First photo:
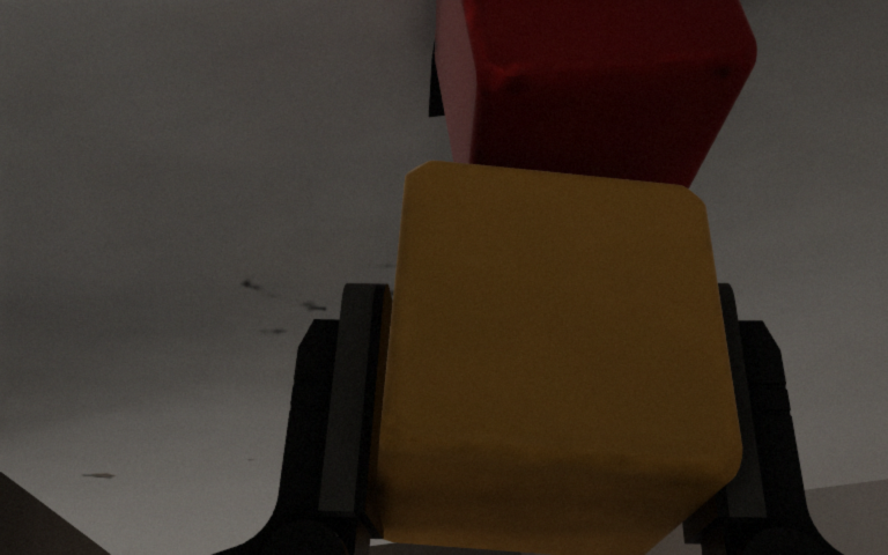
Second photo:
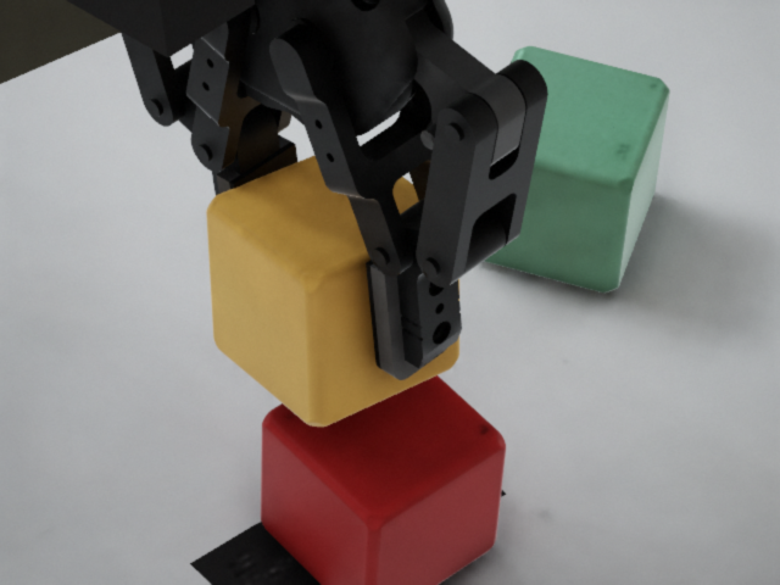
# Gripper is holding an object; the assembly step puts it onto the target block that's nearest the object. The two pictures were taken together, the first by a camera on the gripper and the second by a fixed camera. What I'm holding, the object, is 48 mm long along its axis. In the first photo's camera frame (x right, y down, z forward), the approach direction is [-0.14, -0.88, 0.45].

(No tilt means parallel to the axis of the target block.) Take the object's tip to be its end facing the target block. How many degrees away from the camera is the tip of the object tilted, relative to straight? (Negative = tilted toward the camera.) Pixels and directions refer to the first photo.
9°
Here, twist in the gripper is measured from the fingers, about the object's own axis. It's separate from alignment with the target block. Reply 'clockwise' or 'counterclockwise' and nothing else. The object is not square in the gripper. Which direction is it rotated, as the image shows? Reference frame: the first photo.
clockwise
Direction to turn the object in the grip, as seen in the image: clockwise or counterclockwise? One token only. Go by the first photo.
counterclockwise
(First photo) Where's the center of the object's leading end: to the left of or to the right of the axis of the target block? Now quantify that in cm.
Left, 1.6 cm
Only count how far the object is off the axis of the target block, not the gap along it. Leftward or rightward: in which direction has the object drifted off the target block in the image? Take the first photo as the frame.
Leftward
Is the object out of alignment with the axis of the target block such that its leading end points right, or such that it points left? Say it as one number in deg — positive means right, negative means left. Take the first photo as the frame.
9
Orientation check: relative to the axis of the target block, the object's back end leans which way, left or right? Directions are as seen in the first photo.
Left
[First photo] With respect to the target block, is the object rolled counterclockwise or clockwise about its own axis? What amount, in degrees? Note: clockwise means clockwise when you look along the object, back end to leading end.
Clockwise, 4°
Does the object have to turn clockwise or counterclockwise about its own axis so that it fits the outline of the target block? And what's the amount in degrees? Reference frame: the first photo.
Counterclockwise, 4°
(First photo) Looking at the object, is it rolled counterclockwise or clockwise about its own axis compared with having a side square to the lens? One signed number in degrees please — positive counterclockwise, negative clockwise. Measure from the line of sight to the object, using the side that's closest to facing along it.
-11
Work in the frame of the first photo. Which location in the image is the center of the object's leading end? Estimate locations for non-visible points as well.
(531, 251)
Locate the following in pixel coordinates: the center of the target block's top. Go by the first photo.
(598, 152)
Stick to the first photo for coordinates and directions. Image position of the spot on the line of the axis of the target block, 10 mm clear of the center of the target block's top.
(610, 197)
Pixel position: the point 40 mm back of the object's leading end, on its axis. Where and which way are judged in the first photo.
(533, 463)
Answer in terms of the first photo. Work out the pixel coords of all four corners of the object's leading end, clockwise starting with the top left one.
(408, 151), (705, 181), (623, 326), (395, 305)
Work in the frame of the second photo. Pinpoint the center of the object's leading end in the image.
(336, 357)
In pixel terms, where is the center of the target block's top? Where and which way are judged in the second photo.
(384, 425)
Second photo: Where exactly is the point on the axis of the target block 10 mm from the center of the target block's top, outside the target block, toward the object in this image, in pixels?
(385, 401)
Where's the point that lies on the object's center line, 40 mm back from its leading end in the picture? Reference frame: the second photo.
(332, 231)
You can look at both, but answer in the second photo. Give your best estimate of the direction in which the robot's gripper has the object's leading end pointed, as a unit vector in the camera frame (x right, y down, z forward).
[0.01, 0.82, 0.58]
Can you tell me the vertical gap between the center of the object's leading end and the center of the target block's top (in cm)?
1.7 cm
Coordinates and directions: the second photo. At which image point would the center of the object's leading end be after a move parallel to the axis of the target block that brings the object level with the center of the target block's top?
(334, 398)
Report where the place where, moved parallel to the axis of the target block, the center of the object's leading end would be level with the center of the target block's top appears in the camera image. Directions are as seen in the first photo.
(514, 174)
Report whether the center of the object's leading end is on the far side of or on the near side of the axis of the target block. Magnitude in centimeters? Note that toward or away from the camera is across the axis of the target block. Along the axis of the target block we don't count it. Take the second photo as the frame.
Far side, 0.9 cm
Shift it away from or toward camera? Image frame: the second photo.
Toward
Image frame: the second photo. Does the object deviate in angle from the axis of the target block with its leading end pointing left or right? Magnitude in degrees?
Right, 3°
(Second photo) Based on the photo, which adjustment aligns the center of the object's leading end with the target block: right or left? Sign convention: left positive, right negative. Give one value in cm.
-1.4
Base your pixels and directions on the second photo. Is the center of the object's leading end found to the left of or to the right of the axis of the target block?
Left
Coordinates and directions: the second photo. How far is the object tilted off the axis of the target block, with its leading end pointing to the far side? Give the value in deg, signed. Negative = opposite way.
-12
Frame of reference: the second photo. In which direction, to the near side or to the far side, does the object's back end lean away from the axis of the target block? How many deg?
Far side, 12°
